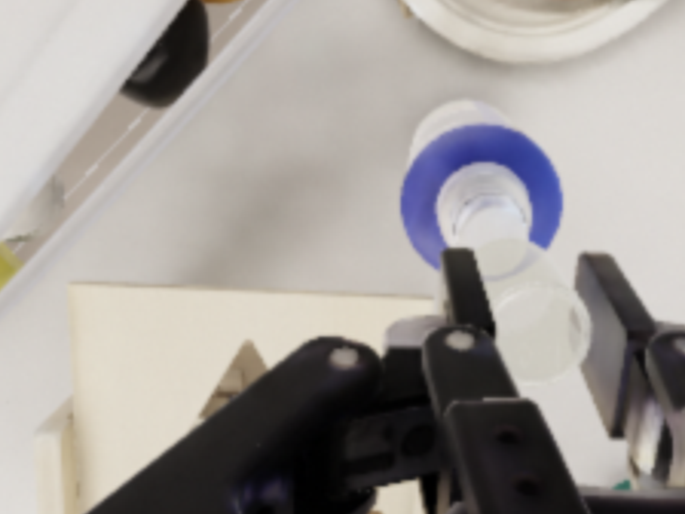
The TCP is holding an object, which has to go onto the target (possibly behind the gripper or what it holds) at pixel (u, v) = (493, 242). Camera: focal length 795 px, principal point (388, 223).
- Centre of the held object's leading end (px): (508, 287)
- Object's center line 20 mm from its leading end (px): (524, 315)
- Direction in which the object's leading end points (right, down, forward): [-0.02, -0.22, 0.97]
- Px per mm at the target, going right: 4.1
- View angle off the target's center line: 14°
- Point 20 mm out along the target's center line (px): (500, 263)
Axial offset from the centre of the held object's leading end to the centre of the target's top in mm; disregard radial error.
Can't tell exactly from nearly end-on: roughly 1 to 22 mm. A side view would help.
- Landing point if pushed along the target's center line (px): (503, 272)
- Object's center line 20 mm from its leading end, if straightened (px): (517, 314)
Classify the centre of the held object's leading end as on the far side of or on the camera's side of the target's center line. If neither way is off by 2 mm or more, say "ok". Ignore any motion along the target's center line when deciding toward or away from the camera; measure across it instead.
Far side
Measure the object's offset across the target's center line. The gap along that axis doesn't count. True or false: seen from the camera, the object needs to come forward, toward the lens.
True
